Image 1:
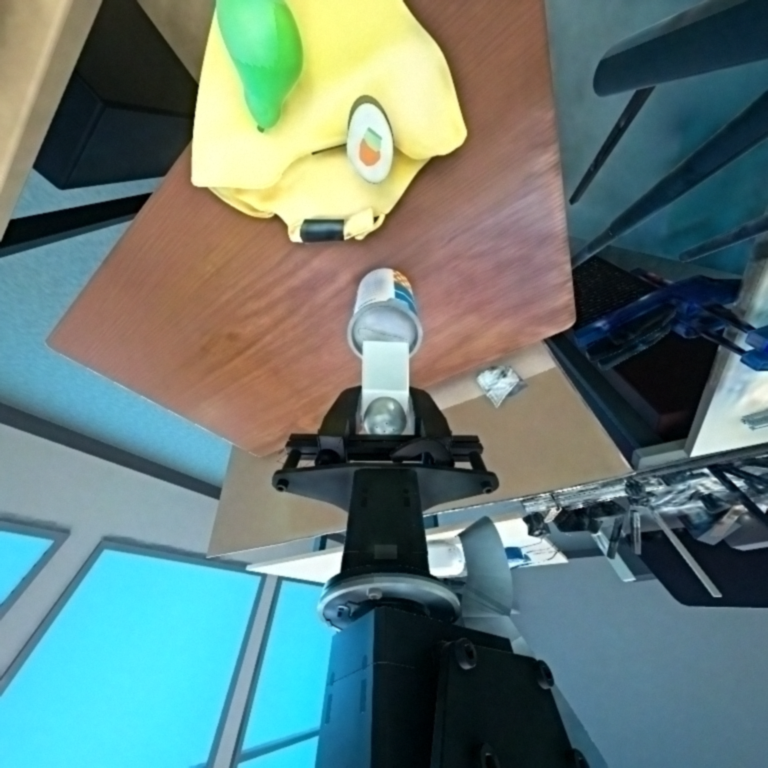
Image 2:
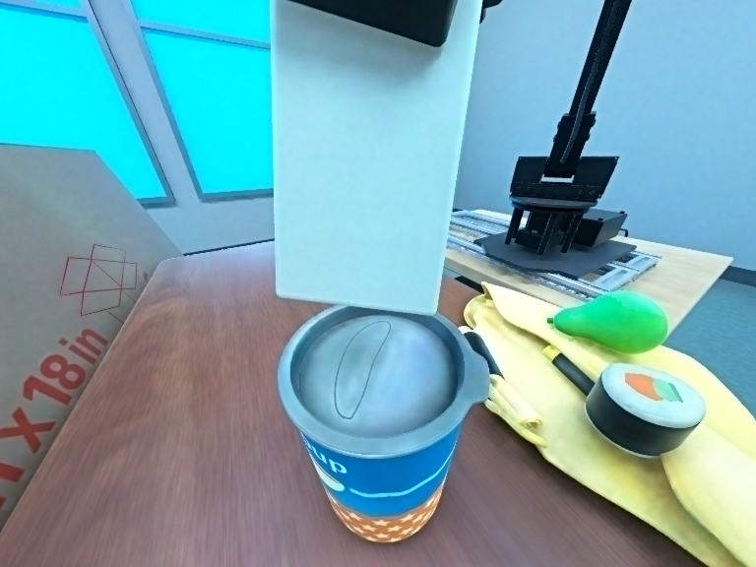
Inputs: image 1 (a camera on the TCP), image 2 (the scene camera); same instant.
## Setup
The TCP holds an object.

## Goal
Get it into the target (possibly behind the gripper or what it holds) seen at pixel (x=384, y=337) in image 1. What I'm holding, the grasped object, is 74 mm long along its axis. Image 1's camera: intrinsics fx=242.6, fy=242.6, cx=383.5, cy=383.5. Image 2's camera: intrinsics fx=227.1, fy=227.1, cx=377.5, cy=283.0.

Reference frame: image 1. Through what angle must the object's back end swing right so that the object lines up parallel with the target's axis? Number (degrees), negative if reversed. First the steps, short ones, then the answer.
Leading end at (384, 361)
50 mm back along its center line: (384, 403)
If it were straight, that would be at (384, 409)
The difference has a component of 0.6 px right
At about 1.54 px/mm, that's 0.6 / 1.54 = 0.4 mm
Its back end leans asin(0.4 / 50) = 0° that way
So: 0
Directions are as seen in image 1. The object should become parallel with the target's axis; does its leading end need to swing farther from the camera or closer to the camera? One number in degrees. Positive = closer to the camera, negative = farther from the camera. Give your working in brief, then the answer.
If it were straight, the object would be seen about 39° from end-on
It's seen about 32° from end-on
Its back end leans 39 - 32 = 7° closer to the camera, so its leading end points farther from the camera
So: +7
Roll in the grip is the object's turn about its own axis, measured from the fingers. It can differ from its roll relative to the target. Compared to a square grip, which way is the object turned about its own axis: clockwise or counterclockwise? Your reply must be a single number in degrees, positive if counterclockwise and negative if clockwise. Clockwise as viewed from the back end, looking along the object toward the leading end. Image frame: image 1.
-2
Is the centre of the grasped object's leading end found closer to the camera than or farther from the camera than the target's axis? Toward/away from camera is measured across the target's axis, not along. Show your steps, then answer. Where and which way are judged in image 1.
Image 1: leading end at (384, 361), target at (384, 337)
Image 2: leading end at (364, 274), target at (377, 347)
Let g be the gap along the axis, d the offset away from image 1's camera, and s the offset to the right in image 1
s ≈ 0.4 mm
In image 1 it looks 18.7 mm out along the axis: 0.55 g + 0.83 d = 18.7
In image 2 it looks 20.6 mm out along the axis: 0.71 g + 0.05 d - 0.7 s = 20.6
Solving: g = 29.2 mm, d = 3.2 mm
So: farther
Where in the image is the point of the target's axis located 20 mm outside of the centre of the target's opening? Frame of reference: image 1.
(384, 351)
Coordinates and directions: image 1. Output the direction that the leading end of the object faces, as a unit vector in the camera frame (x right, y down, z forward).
[0.00, -0.61, 0.79]
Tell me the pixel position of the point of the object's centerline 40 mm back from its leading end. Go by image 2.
(377, 99)
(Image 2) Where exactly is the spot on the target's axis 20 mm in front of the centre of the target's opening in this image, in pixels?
(375, 300)
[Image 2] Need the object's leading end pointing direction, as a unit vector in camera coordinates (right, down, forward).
[-0.09, 0.86, 0.49]
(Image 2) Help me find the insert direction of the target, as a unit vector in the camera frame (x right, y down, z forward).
[0.02, 0.87, 0.49]
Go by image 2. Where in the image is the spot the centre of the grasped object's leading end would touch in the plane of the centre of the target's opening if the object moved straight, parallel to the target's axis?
(368, 348)
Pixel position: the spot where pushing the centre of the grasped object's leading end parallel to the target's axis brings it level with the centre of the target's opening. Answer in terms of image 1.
(385, 340)
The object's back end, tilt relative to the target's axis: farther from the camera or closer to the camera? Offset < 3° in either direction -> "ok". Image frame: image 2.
ok
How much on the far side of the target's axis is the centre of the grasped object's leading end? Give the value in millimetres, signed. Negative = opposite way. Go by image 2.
-0.1
